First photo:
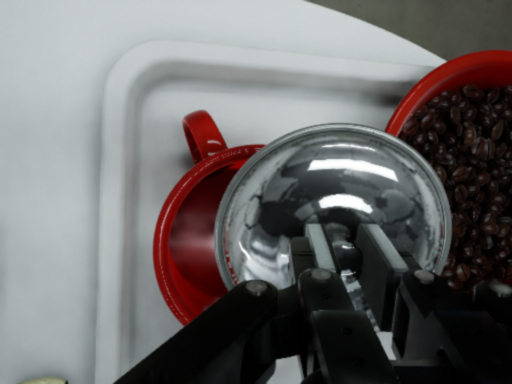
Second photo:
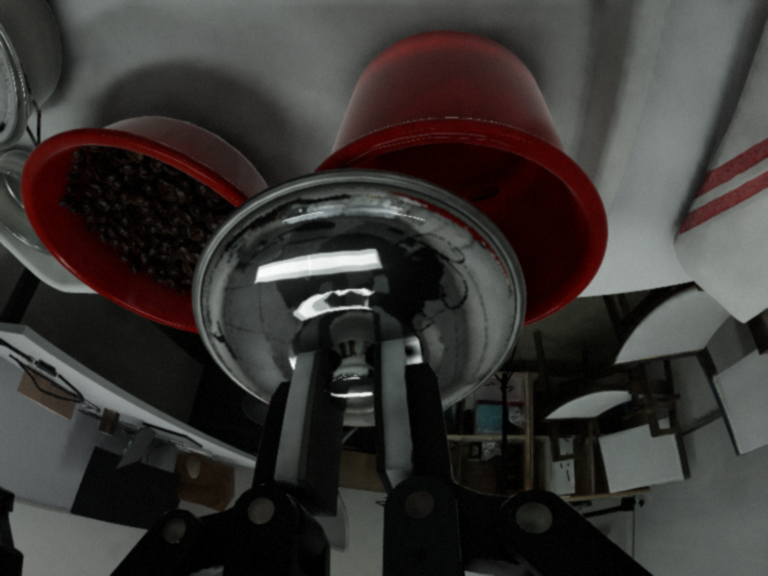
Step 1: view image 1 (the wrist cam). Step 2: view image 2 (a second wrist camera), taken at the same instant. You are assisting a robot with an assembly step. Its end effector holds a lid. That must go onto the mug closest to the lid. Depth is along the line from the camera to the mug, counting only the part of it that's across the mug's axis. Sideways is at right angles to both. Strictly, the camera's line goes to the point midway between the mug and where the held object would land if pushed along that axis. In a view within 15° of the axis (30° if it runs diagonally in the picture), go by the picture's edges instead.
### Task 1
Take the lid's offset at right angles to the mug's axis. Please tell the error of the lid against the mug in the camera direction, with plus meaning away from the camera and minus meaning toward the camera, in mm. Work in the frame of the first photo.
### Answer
+21.8 mm

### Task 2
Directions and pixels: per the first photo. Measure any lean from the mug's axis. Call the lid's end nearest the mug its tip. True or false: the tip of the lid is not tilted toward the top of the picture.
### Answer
False

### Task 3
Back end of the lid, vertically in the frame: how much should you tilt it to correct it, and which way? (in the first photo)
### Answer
20°, up

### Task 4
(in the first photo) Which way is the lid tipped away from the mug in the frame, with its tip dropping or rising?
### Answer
rising

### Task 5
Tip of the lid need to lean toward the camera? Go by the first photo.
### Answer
Yes

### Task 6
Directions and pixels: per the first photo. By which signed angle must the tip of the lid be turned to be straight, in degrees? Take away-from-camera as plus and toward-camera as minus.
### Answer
-4°

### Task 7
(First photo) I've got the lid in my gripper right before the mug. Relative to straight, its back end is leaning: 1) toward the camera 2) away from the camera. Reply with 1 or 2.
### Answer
1

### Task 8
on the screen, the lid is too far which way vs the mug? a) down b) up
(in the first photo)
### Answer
b

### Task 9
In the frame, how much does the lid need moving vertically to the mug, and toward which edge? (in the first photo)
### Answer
13.3 mm, toward the bottom edge

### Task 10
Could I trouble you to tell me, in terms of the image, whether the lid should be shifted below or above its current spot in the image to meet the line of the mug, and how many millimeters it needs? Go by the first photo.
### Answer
Below, 13.3 mm
